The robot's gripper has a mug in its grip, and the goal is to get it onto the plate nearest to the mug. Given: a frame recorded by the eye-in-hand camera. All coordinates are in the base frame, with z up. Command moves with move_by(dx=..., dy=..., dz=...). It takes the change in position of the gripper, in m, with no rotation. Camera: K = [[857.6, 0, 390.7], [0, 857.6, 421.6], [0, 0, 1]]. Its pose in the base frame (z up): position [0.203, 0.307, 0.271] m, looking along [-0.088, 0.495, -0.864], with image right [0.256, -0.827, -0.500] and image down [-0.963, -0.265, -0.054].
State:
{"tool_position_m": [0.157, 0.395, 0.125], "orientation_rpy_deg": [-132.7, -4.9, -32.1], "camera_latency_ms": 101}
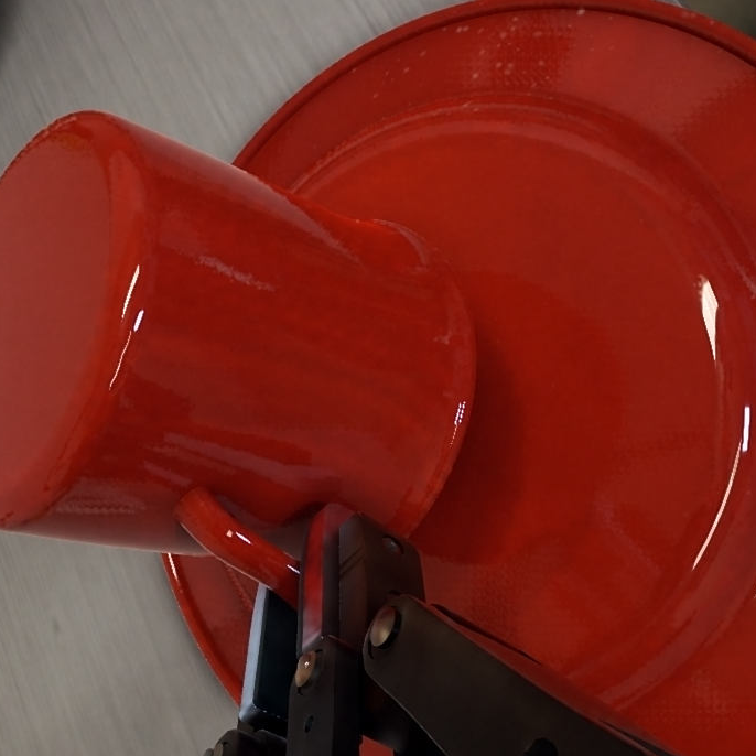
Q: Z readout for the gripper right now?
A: 0.125
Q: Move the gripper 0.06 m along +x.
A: move_by(dx=0.060, dy=0.000, dz=0.000)
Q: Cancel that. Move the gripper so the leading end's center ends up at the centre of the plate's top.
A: move_by(dx=0.001, dy=-0.006, dz=-0.036)
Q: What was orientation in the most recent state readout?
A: [-132.7, -4.9, -32.1]
